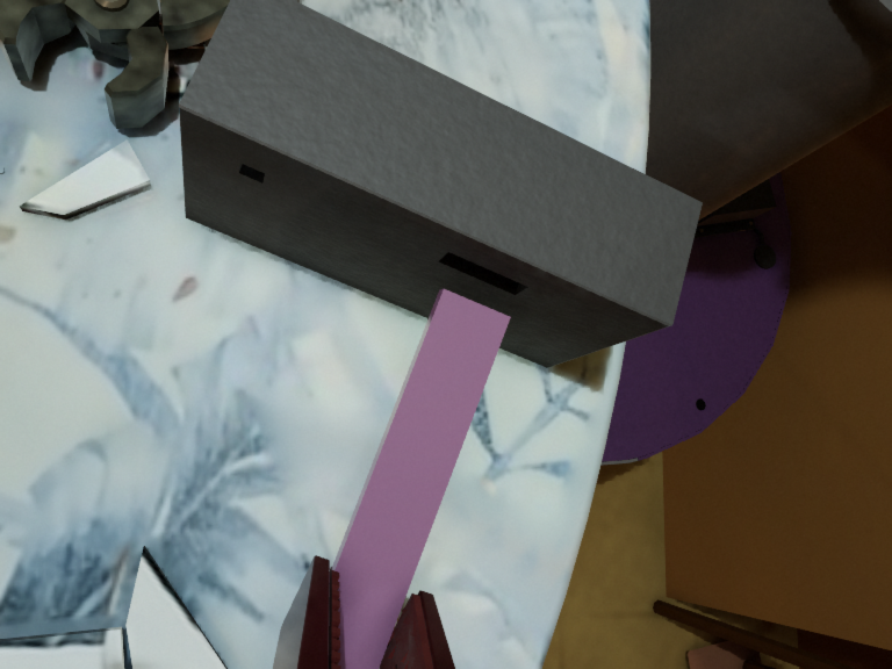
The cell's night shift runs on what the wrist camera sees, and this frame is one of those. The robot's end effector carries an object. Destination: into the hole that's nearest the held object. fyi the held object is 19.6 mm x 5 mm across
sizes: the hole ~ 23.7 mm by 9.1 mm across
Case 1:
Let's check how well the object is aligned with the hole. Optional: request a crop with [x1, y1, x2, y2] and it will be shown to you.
[290, 180, 680, 570]
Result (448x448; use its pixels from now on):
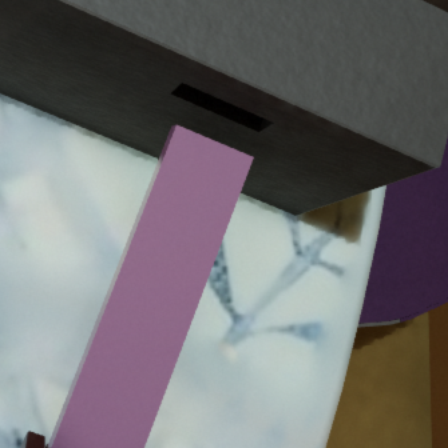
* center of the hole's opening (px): (221, 108)
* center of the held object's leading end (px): (212, 141)
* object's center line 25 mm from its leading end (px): (173, 243)
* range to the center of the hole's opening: 20.3 cm
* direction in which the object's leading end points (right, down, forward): [0.36, -0.93, 0.10]
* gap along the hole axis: 8.7 mm
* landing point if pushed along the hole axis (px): (223, 108)
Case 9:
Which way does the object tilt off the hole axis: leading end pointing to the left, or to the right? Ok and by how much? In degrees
3° right
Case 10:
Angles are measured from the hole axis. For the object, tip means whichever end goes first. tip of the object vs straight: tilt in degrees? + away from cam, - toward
-11°
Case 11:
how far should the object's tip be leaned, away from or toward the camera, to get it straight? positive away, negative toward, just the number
+11°
